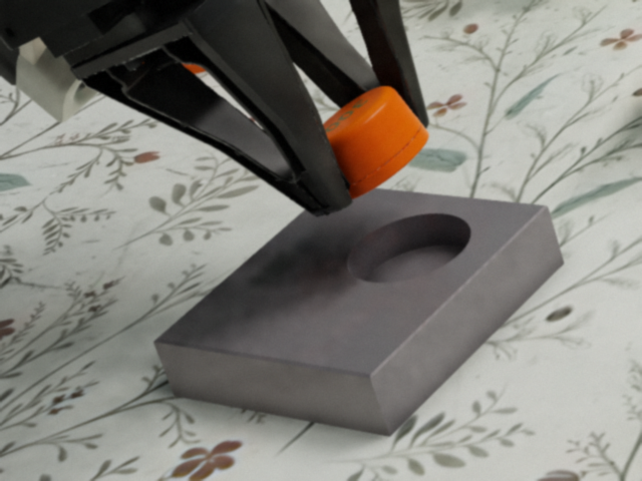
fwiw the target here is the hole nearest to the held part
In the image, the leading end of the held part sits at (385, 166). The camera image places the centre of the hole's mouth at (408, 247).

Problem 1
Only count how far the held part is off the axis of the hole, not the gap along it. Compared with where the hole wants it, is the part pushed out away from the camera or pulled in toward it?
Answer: Pulled in

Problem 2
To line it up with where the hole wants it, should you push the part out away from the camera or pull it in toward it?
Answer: Push out

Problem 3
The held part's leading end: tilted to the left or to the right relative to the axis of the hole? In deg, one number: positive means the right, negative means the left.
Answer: 18.8

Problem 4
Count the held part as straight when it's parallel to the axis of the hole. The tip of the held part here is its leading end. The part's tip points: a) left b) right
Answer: b

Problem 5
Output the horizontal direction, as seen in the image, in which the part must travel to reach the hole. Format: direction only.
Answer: left

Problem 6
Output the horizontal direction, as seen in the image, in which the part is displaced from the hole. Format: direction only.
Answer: right

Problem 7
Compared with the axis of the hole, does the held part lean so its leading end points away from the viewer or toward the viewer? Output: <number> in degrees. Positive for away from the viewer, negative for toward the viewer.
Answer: -11.7

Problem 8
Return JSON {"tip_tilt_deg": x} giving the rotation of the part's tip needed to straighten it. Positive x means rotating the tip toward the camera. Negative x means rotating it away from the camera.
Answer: {"tip_tilt_deg": -11.7}
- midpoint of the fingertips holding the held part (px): (369, 168)
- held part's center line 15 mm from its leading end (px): (352, 123)
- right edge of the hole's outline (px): (470, 227)
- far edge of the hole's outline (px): (399, 219)
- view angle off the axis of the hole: 62.3°
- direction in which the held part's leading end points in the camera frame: [0.59, 0.77, 0.24]
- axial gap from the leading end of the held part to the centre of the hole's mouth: 27 mm
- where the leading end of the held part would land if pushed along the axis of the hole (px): (411, 250)
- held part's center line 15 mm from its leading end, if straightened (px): (369, 119)
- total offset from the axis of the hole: 2 mm
